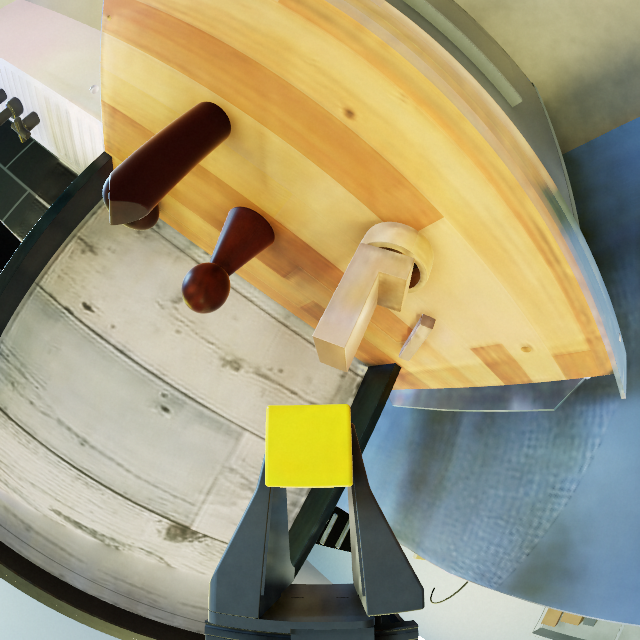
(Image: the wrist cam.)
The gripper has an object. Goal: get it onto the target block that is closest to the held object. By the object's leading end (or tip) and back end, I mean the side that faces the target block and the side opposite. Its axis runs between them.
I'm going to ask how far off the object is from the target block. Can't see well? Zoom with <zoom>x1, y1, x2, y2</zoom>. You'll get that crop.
<zoom>190, 300, 460, 570</zoom>
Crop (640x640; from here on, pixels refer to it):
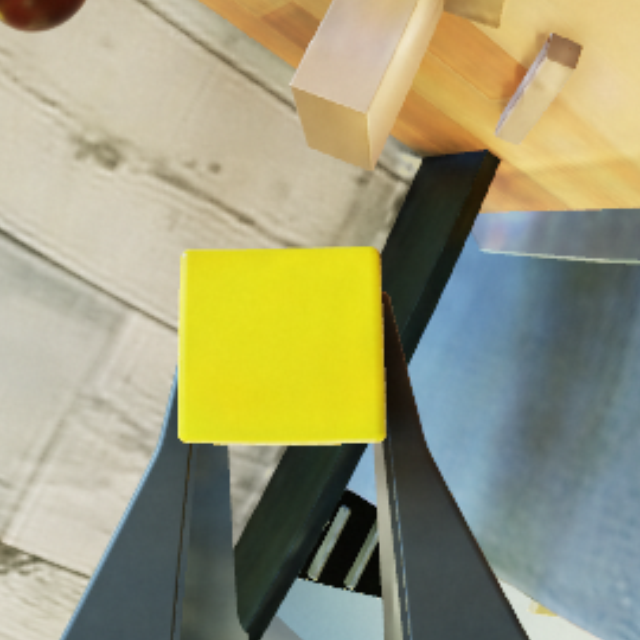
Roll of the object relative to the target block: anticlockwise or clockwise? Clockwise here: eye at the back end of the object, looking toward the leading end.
Clockwise
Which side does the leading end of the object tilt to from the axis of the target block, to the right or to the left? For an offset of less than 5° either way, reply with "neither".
Left
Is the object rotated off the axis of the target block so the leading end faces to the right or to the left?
Left
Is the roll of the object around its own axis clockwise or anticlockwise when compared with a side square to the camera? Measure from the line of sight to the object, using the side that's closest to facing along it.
Anticlockwise
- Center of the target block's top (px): [334, 133]
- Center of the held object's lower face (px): [291, 276]
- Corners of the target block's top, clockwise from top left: [287, 85], [368, 115], [374, 174], [307, 148]
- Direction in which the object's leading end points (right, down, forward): [-0.02, -0.90, 0.43]
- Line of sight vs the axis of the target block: 71°
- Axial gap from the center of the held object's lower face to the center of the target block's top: 28.4 mm
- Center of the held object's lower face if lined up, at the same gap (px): [270, 266]
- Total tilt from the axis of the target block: 26°
